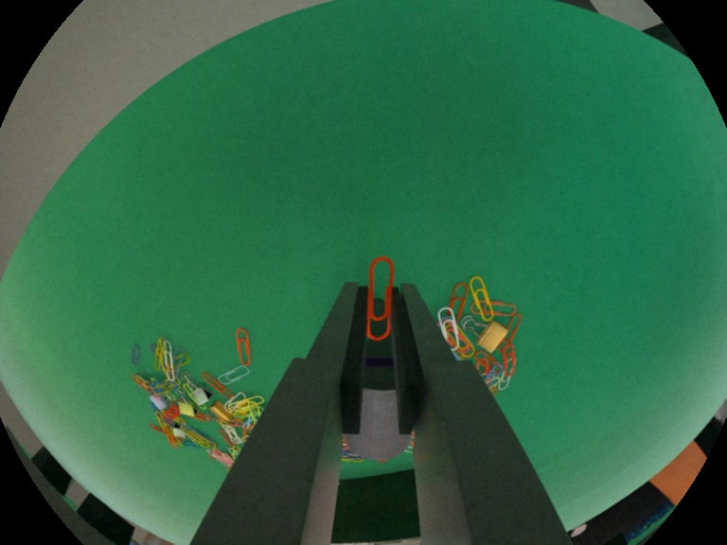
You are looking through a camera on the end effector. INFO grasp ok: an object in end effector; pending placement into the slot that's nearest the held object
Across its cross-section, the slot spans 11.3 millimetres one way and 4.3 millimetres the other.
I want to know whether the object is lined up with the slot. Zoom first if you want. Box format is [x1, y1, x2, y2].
[320, 240, 460, 380]
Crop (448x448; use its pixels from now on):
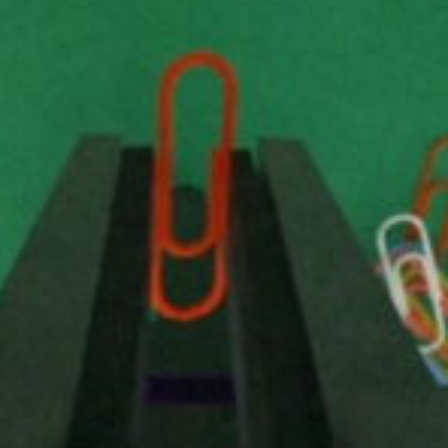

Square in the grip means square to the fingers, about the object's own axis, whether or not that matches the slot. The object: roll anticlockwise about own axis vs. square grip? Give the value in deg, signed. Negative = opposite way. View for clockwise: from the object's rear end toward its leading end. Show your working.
Across its leading end, its midline runs from [158, 322] to [214, 316]
Square in the fingers, that would run from [157, 318] to [215, 319]
So it's rolled about 15° anticlockwise
Answer: 15

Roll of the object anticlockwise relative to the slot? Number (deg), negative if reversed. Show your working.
Across its leading end, its midline runs from [158, 322] to [214, 316]
Matched to the slot, that would run from [157, 319] to [215, 319]
So it's rolled about 13° anticlockwise
Answer: 13

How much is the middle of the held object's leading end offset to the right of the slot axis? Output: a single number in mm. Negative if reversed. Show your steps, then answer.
Leading end at [186, 319], slot at [198, 389]
Gap along the axis ≈ 8.7 mm
Pushed straight in, it lands at [183, 388]
Its miss has a component of 15.0 px to the left
Scale that way ≈ 9.48 px/mm
Offset = 15.0 / 9.48 = 1.6 mm
Answer: -1.6

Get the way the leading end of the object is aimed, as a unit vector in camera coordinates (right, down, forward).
[0.00, 0.95, 0.31]

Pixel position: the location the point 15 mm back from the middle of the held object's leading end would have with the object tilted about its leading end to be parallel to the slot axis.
[191, 183]
